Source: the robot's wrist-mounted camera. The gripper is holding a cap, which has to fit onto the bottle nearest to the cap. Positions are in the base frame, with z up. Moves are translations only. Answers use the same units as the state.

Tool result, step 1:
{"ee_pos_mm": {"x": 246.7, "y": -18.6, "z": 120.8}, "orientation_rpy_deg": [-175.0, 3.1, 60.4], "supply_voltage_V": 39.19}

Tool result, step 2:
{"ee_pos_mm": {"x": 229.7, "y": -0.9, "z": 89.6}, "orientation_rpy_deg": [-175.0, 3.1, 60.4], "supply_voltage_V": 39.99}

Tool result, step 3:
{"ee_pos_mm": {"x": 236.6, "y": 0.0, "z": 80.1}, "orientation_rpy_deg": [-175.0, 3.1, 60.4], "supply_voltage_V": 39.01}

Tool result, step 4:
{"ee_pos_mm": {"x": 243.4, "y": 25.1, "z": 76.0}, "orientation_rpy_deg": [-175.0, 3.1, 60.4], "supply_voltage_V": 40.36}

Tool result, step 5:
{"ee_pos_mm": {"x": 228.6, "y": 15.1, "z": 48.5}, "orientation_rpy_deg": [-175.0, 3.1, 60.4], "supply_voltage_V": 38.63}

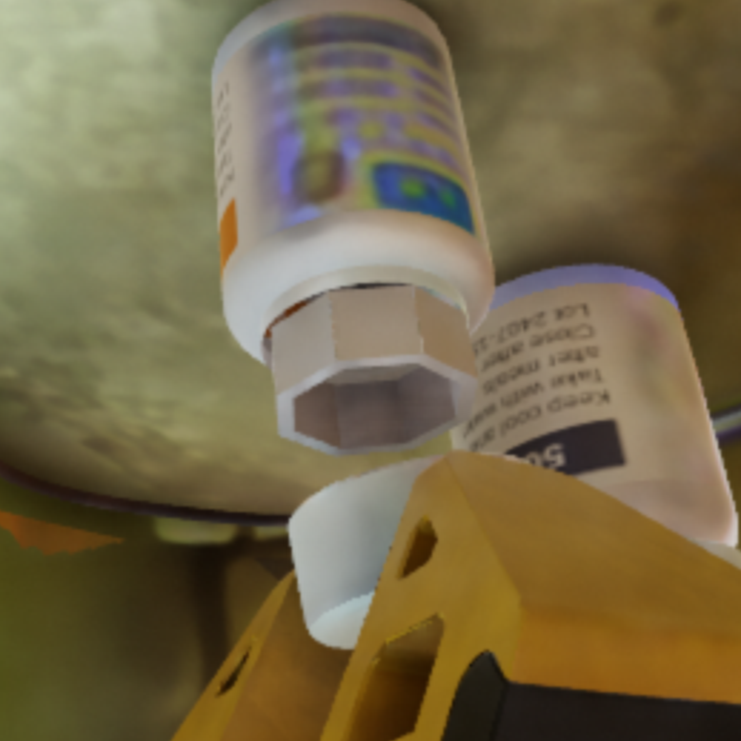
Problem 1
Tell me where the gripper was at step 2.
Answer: {"x": 229.7, "y": -0.9, "z": 89.6}

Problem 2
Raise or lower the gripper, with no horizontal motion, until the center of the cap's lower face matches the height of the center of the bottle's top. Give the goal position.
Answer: {"x": 228.6, "y": 15.1, "z": 43.4}

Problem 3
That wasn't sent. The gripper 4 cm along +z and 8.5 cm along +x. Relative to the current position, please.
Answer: {"x": 85.0, "y": 0.0, "z": 40.0}
